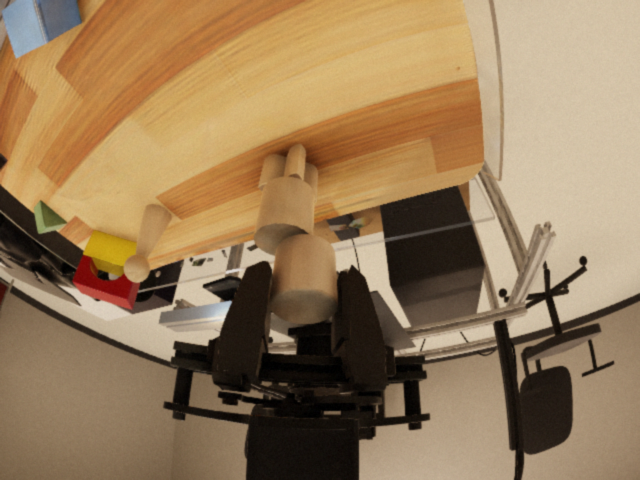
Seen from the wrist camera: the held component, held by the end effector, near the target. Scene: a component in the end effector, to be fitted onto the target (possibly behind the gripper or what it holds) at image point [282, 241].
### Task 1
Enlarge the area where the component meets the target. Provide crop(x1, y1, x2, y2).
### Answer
crop(200, 210, 380, 390)
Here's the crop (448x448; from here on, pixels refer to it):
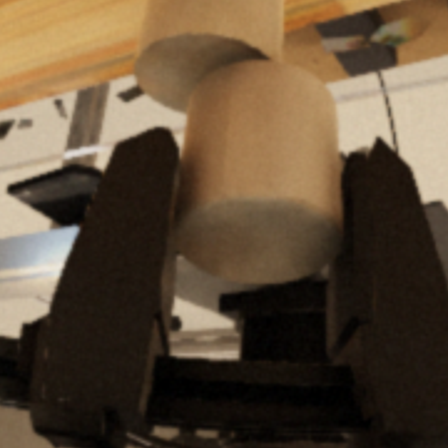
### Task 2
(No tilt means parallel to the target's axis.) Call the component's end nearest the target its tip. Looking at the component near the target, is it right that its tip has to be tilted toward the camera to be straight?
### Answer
Yes
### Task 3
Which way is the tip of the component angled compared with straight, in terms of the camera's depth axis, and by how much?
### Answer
Away from the camera, 11°
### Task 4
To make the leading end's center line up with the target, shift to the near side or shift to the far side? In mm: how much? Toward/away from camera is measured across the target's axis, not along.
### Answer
4.1 mm to the near side
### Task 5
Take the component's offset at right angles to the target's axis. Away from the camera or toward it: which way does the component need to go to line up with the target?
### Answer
toward
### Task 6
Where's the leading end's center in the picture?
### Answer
[262, 111]
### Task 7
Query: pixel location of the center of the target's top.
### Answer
[206, 79]
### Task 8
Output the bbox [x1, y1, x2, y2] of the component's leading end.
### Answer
[188, 56, 337, 158]
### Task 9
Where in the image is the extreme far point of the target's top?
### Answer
[205, 118]
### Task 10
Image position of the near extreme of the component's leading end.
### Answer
[269, 57]
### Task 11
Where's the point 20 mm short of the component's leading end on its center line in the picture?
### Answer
[259, 194]
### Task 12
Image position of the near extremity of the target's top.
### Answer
[207, 32]
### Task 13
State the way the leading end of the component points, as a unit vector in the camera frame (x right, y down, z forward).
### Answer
[0.00, -0.70, 0.72]
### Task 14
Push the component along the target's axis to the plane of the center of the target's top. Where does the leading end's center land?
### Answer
[263, 95]
